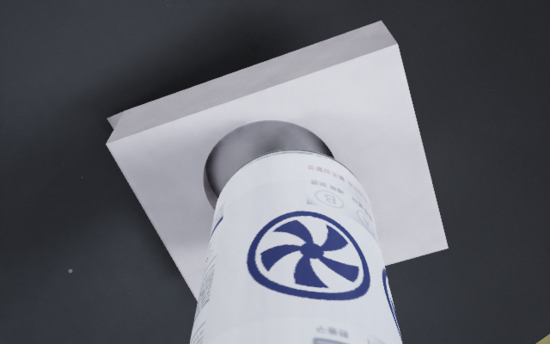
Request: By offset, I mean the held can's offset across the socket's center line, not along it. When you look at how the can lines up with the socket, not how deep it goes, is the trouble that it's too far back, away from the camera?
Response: No
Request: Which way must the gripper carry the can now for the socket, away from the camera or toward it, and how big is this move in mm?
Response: Away from the camera, 6 mm.
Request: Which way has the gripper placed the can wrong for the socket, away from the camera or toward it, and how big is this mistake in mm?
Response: Toward the camera, 6 mm.
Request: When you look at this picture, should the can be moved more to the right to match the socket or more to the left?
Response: left
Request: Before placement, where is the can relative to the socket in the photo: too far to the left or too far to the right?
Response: It's too far to the right.
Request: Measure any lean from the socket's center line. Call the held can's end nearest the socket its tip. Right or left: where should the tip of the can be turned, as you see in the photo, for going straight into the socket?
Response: left
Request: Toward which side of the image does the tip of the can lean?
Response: Right
